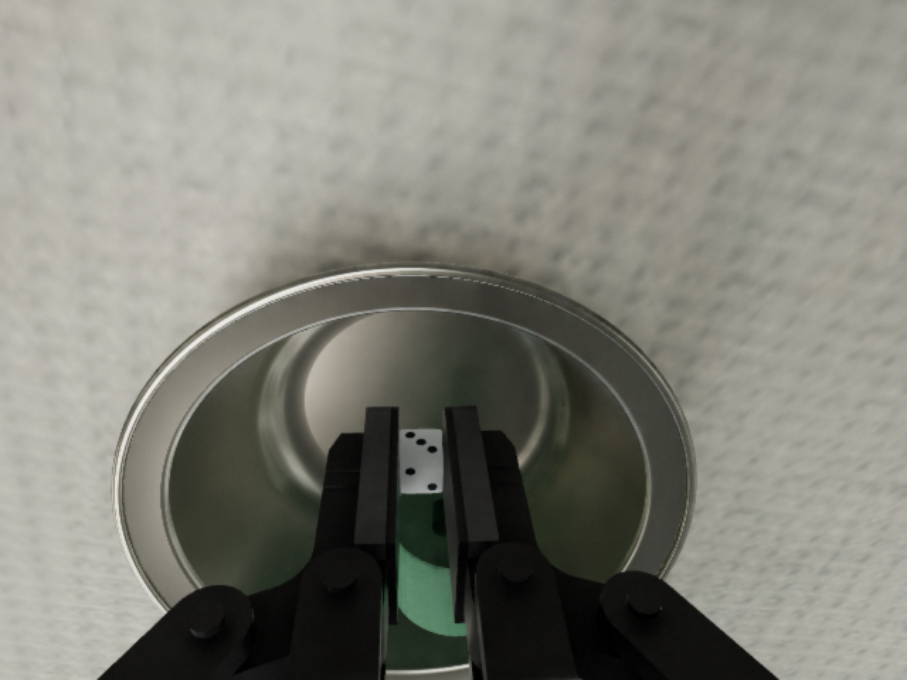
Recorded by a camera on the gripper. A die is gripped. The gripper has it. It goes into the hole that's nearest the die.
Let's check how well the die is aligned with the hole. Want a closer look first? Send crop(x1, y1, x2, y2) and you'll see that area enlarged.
crop(270, 400, 510, 640)
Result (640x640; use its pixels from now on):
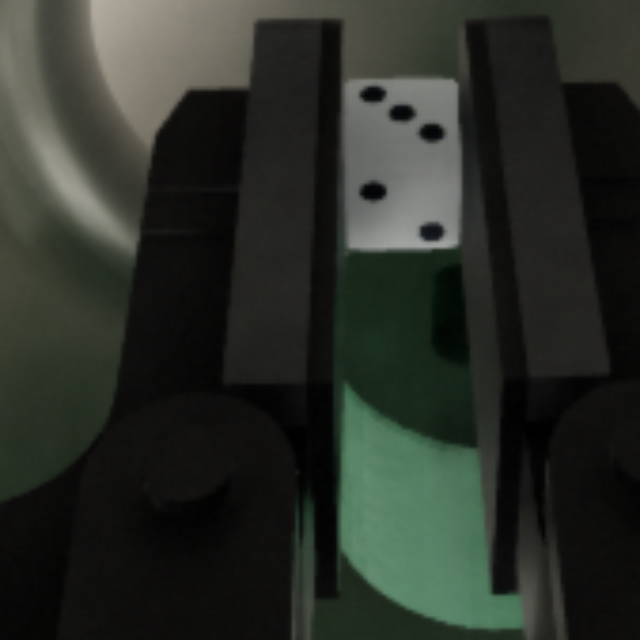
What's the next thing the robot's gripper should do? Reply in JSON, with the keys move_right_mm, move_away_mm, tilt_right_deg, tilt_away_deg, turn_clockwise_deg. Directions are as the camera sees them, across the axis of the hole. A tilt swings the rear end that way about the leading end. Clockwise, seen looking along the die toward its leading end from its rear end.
{"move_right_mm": 8.8, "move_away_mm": 2.8, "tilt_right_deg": 0, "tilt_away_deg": 5, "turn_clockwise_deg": 0}
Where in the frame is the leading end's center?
(401, 211)
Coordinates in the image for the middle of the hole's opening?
(500, 311)
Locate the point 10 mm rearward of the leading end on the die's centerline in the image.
(402, 124)
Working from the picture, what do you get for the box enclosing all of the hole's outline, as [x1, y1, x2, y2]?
[429, 262, 576, 364]
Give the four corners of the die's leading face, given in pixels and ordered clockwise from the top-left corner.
(338, 167), (463, 165), (468, 258), (336, 260)
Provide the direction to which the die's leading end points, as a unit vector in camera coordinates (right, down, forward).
[-0.03, 0.83, 0.55]
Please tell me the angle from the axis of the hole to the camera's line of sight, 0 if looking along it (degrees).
45.9
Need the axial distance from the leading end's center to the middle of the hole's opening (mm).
14.1
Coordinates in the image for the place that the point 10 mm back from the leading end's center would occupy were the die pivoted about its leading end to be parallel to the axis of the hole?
(401, 118)
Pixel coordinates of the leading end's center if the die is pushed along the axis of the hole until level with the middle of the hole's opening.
(401, 333)
